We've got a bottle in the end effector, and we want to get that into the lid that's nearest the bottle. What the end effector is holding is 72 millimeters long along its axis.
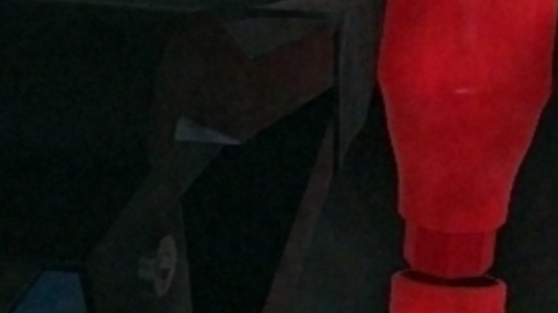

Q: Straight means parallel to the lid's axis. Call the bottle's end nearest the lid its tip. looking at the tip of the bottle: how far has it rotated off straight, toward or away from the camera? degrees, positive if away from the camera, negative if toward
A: +15°
